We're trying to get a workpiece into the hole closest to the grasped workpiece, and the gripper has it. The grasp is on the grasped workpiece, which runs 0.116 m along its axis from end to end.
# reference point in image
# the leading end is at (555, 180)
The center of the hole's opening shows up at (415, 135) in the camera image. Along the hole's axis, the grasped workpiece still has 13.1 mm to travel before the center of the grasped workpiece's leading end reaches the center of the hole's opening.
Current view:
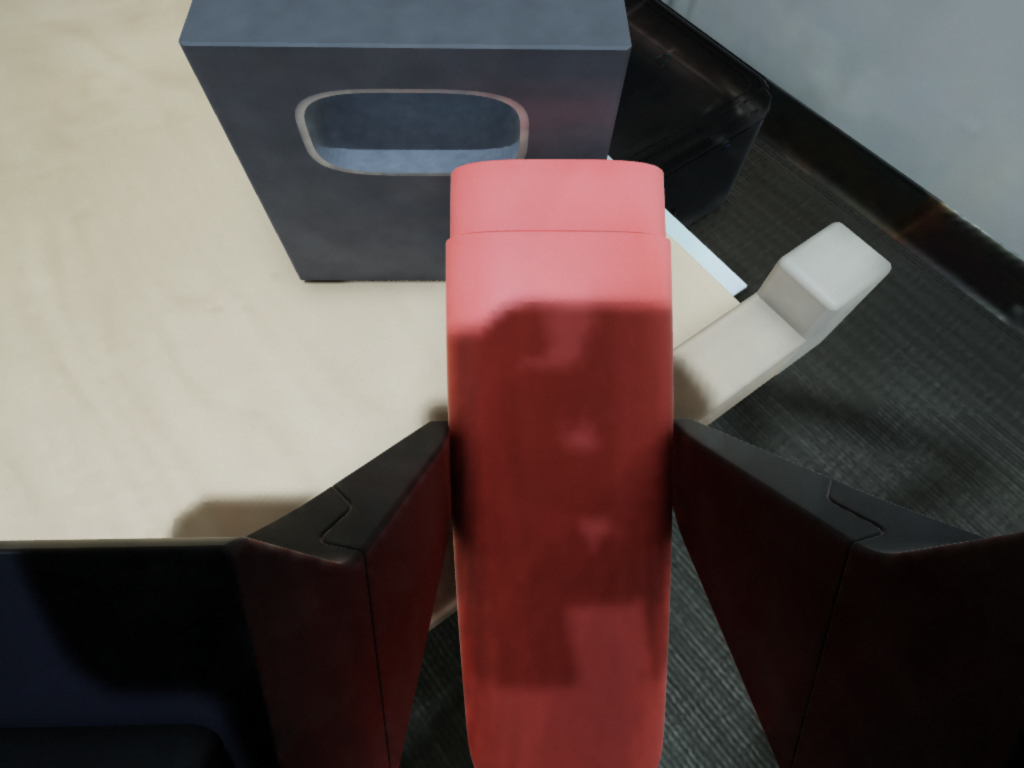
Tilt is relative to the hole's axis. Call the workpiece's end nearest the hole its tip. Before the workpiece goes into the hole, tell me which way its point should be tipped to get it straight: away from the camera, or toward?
Away
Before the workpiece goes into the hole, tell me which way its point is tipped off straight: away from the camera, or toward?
Toward
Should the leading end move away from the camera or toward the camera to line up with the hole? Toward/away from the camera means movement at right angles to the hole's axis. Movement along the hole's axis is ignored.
away
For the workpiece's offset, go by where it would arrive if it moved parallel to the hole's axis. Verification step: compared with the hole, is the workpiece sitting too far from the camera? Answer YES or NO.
NO
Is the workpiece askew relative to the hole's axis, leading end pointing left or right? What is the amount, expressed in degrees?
0°
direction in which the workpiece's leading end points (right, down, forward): [0.00, -1.00, 0.09]
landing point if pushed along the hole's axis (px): (552, 132)
